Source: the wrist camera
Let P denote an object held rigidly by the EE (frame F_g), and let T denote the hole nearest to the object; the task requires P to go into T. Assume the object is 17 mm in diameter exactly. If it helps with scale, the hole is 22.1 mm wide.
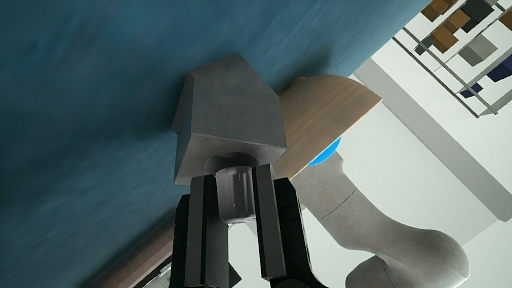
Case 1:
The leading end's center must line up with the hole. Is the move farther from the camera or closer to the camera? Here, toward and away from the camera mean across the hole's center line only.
farther
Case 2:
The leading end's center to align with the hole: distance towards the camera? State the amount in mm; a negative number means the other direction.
-3
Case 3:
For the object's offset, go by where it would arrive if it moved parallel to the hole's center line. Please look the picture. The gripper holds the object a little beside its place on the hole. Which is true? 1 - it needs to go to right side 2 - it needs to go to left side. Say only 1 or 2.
2
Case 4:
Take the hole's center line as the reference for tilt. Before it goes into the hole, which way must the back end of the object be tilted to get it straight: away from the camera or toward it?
The back end must be tilted 9.6° toward the camera.
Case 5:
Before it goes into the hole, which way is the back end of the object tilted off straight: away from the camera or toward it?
The back end is tilted 9.6° away from the camera.
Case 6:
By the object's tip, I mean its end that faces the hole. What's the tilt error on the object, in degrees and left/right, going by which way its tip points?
2.2° left
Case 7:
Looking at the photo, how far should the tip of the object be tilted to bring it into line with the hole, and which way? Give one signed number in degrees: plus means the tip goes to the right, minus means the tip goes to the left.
2.2°
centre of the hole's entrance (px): (231, 166)
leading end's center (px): (237, 173)
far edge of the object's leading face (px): (237, 179)
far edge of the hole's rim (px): (232, 178)
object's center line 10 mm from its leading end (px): (239, 198)
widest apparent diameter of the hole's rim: 54 px
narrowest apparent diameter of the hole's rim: 26 px
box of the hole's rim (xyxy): [204, 151, 258, 178]
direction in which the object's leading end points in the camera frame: [-0.10, -0.91, 0.40]
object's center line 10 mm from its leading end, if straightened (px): (238, 197)
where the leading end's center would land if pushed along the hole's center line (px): (237, 161)
